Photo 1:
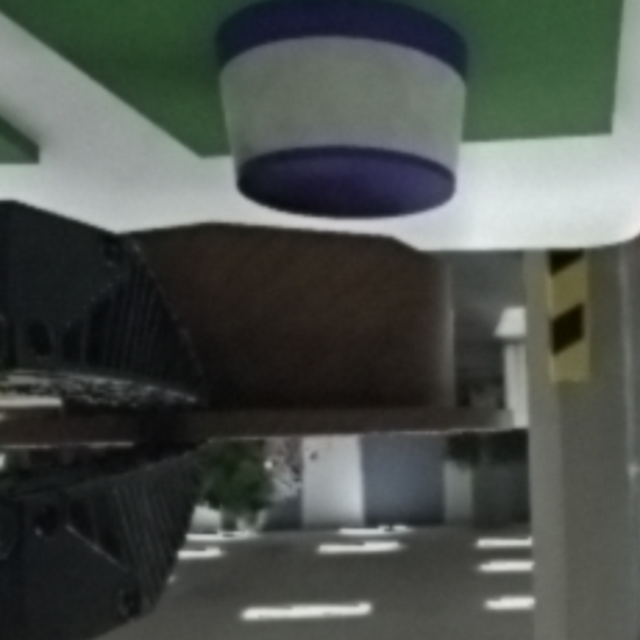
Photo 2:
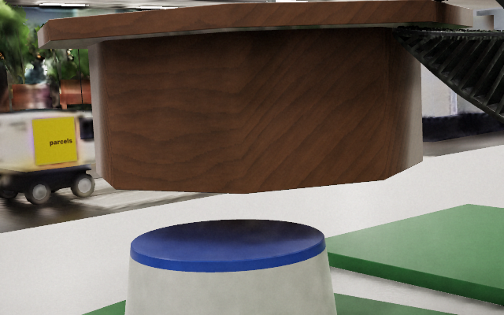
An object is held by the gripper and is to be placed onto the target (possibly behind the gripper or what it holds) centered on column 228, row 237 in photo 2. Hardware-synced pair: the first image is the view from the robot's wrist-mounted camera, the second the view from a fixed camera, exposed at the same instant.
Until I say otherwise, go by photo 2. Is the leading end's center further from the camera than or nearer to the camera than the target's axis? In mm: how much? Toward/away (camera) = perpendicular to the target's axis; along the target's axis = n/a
Further, 31 mm
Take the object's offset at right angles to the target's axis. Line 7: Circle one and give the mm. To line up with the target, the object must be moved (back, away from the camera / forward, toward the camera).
Forward, toward the camera, 31 mm
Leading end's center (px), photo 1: (258, 268)
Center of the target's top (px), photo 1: (348, 192)
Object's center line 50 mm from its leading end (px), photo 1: (264, 438)
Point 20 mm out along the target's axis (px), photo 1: (349, 264)
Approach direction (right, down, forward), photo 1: [-0.03, -1.00, 0.01]
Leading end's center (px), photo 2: (257, 167)
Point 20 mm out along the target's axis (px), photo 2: (225, 172)
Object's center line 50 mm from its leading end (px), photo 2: (250, 20)
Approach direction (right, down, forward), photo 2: [0.04, 0.99, 0.11]
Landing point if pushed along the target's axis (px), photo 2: (258, 217)
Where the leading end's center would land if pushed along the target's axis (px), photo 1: (256, 209)
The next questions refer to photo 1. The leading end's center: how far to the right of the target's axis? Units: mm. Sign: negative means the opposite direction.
-25
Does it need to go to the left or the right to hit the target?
right
